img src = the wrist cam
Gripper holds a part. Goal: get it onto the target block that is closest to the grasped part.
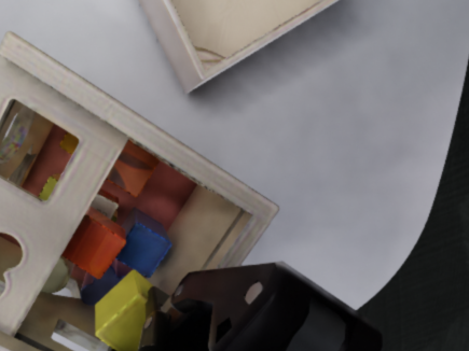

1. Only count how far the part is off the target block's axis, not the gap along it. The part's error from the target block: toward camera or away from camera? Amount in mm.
Away from camera, 13 mm.
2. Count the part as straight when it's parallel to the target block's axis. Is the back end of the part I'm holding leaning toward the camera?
No.
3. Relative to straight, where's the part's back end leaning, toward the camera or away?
It's leaning away from the camera.
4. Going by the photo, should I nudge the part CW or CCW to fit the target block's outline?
Nudge it 13° CCW.
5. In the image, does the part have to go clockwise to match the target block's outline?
No.
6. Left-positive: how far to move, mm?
-10 mm
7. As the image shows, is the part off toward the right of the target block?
No
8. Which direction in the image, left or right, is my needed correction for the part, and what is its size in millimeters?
Right, 10 mm
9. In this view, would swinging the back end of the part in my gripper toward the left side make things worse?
No
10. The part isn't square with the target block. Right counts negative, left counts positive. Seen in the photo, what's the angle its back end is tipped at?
-4°
